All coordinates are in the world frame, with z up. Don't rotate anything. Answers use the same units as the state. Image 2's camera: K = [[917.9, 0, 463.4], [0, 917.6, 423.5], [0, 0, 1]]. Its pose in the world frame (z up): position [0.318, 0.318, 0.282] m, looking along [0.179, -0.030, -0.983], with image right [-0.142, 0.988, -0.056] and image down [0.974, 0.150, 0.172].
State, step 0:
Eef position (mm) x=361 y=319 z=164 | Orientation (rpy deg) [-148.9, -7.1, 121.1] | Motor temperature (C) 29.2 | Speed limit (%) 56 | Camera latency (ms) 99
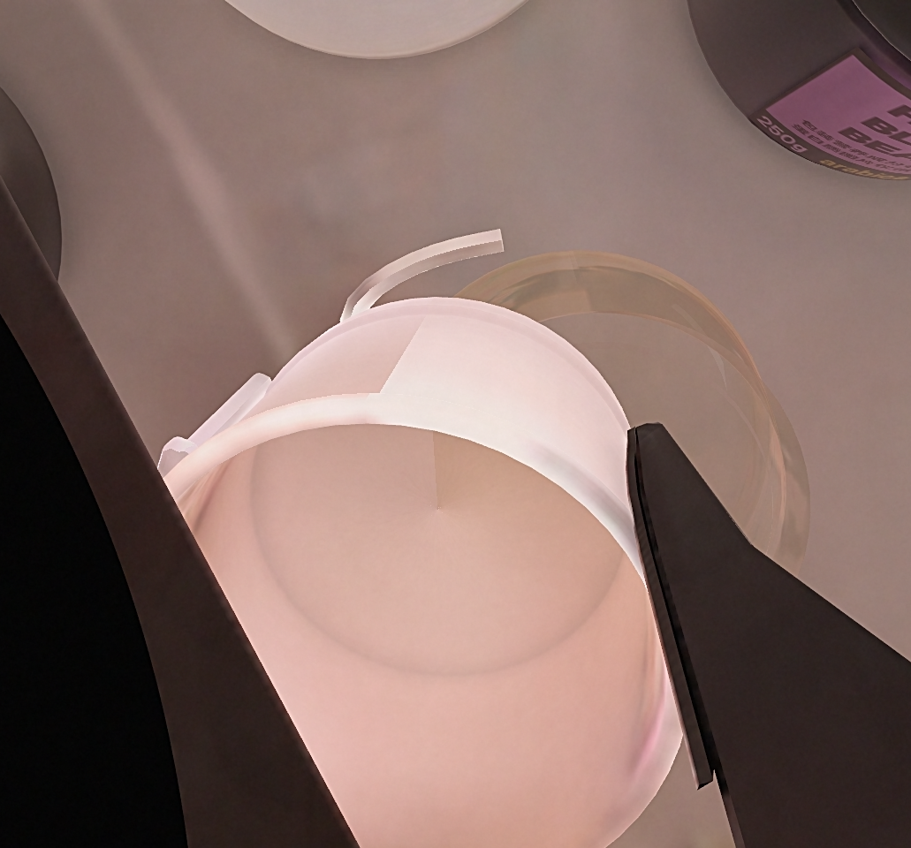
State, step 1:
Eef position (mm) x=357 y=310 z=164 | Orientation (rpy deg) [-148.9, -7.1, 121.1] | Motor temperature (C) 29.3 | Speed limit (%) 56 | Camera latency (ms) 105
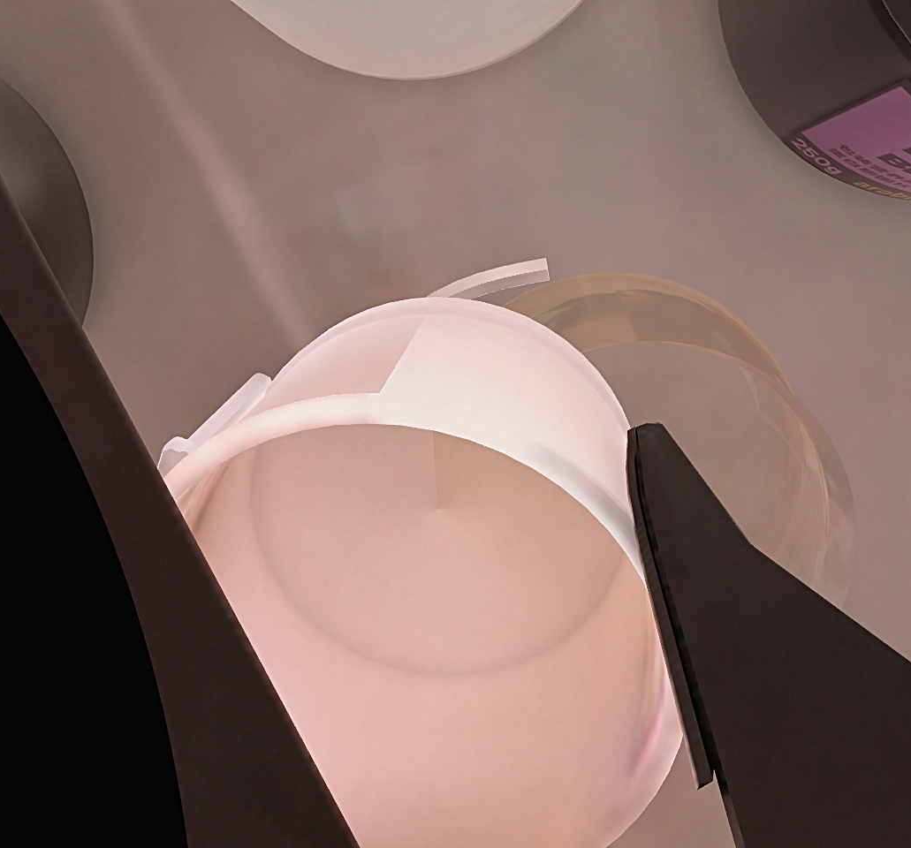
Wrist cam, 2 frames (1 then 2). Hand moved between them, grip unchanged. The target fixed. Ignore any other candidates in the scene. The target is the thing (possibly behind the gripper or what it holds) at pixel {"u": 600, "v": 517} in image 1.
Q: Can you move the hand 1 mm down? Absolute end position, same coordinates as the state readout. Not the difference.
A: x=357 y=310 z=163

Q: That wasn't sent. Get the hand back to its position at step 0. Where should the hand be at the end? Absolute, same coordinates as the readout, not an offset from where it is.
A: x=361 y=319 z=164
